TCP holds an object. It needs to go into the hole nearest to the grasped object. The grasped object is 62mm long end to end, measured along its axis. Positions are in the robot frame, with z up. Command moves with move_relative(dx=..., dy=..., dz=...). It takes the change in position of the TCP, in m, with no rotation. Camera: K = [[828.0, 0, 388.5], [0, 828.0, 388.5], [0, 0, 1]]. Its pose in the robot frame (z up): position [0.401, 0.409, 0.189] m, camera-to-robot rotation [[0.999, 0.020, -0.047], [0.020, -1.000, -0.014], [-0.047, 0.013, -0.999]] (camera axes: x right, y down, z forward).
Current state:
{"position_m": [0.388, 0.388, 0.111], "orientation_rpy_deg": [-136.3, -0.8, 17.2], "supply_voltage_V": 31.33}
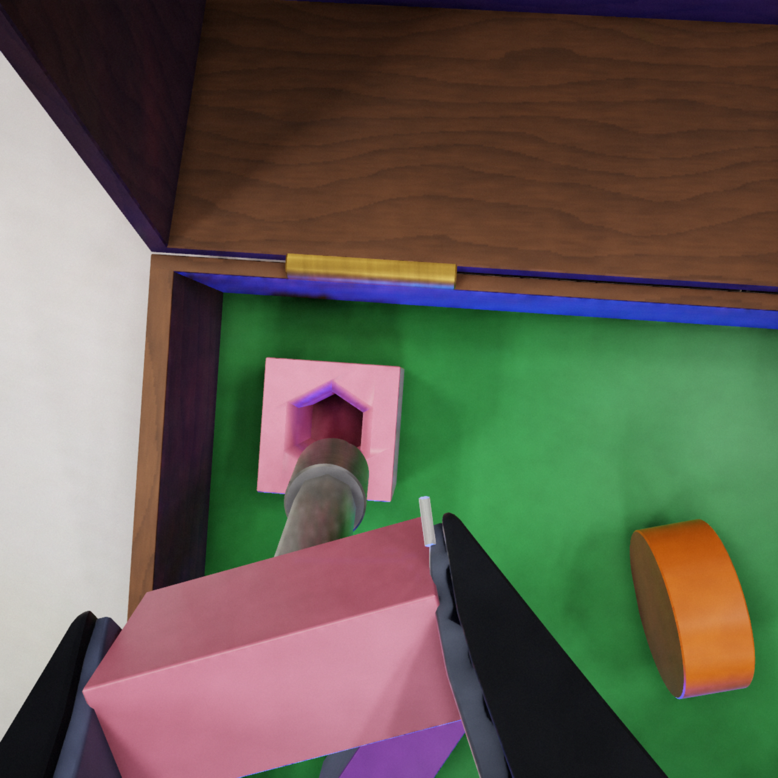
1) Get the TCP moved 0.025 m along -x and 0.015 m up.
move_relative(dx=-0.025, dy=0.000, dz=0.015)
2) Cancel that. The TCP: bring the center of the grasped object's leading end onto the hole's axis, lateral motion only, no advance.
move_relative(dx=-0.004, dy=0.005, dz=0.000)
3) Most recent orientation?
[-136.3, -0.8, 17.2]
